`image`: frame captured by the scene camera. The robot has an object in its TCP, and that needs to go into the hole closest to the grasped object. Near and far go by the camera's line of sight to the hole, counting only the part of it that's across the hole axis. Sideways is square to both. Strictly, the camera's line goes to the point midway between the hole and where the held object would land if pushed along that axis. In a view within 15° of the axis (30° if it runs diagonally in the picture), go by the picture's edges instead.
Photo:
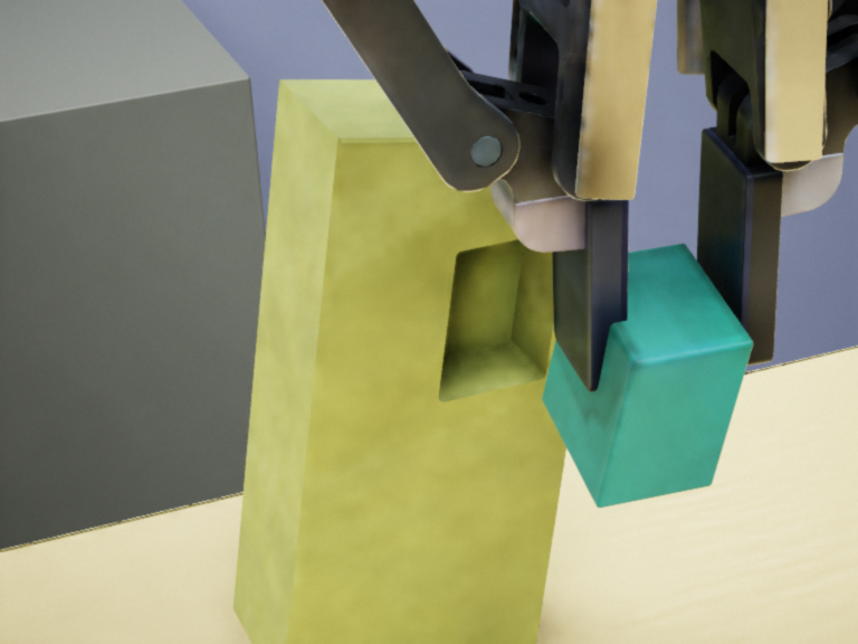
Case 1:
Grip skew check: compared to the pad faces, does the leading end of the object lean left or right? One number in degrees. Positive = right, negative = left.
-1.1
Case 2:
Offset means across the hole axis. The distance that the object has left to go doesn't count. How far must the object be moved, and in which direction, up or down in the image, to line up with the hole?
14.0 mm down
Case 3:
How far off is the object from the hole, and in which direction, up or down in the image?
14.0 mm up
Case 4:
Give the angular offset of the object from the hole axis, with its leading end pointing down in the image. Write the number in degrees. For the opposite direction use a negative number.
-9.9
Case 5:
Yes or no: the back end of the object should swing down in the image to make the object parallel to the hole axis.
no
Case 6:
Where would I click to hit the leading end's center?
[611, 321]
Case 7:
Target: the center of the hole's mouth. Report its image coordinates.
[502, 317]
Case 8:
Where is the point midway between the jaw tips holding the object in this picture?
[664, 350]
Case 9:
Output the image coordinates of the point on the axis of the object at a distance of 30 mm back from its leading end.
[670, 416]
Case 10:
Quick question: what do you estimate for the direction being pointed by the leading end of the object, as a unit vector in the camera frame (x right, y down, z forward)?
[-0.27, -0.55, 0.79]
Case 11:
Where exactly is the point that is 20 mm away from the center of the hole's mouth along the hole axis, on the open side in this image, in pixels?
[542, 358]
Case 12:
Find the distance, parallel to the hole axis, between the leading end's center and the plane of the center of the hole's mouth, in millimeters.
32.3 mm
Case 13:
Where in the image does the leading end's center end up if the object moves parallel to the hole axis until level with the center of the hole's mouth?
[541, 256]
